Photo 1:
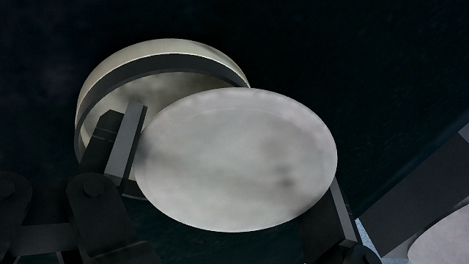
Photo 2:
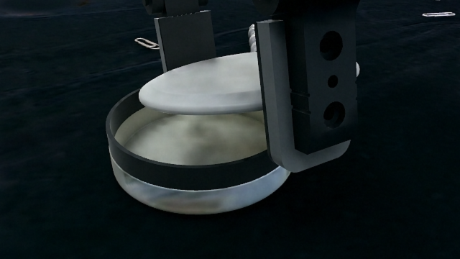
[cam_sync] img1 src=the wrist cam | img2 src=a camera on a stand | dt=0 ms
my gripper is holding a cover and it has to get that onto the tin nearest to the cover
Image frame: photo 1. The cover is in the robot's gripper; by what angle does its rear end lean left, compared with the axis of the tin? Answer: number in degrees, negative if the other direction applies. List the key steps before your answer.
Leading end at (235, 170)
10 mm back along its center line: (236, 191)
If it were straight, that would be at (242, 192)
The difference has a component of 6.0 px left
At about 2.86 px/mm, that's 6.0 / 2.86 = 2.1 mm
Its rear end leans asin(2.1 / 10) = 12° that way, so its leading end points right
Final answer: +12
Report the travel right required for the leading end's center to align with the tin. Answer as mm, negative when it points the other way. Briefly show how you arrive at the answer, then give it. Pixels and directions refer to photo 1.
Leading end at (235, 170), tin at (175, 146)
Gap along the axis ≈ 18.1 mm
Pushed straight on, it lands at (224, 135)
Its miss has a component of 50.6 px right
Scale that way ≈ 2.5 px/mm
Offset = 50.6 / 2.5 = 20.2 mm
Final answer: -20.2
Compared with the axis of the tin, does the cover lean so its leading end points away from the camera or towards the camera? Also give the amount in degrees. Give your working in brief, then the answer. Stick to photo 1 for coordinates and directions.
If it were straight, the cover would be seen about 53° from end-on
It's seen about 47° from end-on
Its rear end leans 53 - 47 = 6° towards the camera, so its leading end points away from the camera
Final answer: 6° away
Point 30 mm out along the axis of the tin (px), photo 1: (185, 209)
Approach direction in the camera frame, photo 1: [-0.24, -0.69, 0.68]
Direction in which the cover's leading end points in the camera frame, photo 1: [-0.02, -0.65, 0.76]
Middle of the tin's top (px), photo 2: (202, 112)
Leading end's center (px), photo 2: (247, 81)
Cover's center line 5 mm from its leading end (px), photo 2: (245, 66)
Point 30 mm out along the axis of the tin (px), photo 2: (198, 37)
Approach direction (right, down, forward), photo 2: [0.01, 0.86, 0.51]
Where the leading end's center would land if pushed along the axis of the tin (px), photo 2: (246, 126)
